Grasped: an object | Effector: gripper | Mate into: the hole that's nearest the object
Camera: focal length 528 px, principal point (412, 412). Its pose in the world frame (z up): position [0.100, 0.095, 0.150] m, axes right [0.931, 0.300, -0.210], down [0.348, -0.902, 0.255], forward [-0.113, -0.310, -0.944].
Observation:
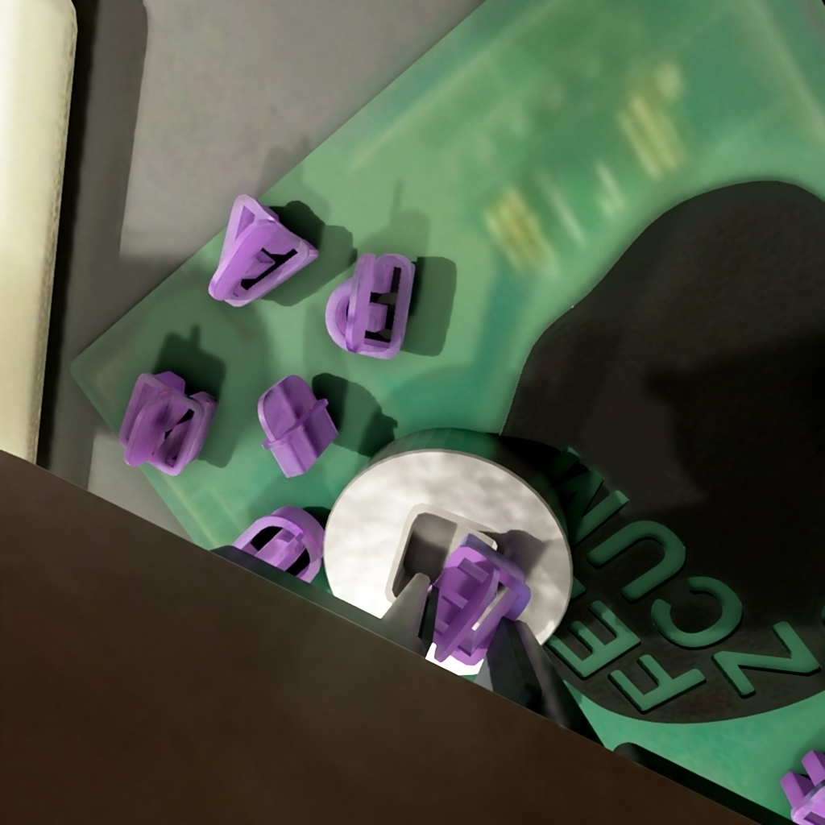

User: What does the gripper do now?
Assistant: Tilt the object's rear end 4 deg away from the camera, pivoting on its leading end. Twist it 14 deg counterclockwise, as seen from its rear end. Shift the object 9 mm left. Then push it straight in.
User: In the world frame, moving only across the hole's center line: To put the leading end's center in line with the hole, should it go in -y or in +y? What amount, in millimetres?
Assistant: 1 mm -y
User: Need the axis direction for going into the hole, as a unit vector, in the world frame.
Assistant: [0.00, 0.00, -1.00]
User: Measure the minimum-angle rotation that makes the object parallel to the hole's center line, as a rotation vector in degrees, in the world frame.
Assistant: [4, 2, 0]
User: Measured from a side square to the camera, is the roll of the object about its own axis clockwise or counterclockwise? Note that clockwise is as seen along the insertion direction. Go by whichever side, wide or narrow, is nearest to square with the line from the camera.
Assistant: clockwise
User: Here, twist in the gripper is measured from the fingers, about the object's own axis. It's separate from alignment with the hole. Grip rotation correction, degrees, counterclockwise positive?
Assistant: +11°
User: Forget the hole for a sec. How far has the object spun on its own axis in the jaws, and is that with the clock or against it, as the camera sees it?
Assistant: 11 degrees with the clock
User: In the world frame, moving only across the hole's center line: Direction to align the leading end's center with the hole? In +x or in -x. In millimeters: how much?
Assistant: 9 mm -x
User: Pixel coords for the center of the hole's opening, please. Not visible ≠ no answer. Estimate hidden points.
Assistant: (441, 569)
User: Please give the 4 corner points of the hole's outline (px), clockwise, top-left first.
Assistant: (417, 507), (501, 541), (464, 628), (386, 595)
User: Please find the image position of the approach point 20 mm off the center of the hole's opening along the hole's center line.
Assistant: (428, 614)
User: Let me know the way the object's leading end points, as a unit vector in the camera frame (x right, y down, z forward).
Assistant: [0.21, -0.18, 0.96]
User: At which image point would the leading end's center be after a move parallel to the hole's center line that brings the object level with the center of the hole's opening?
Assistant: (473, 577)
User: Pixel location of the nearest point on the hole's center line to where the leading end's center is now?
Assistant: (439, 576)
